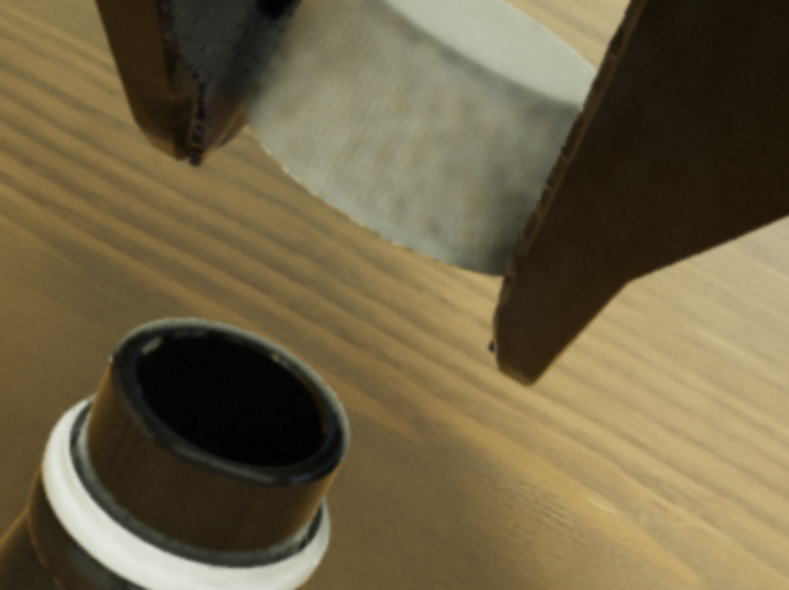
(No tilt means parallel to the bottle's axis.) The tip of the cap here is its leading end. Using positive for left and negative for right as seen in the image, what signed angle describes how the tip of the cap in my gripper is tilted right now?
4°
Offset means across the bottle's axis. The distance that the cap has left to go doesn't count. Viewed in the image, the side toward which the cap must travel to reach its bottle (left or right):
Left
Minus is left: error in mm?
5.0 mm
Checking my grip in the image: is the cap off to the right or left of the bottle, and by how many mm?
Right, 5.0 mm
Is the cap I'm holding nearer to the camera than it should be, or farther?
It's nearer than it should be.
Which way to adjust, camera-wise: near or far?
Far.
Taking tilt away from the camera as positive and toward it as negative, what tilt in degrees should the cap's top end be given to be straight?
-10°
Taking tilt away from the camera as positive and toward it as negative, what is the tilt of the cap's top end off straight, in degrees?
+10°
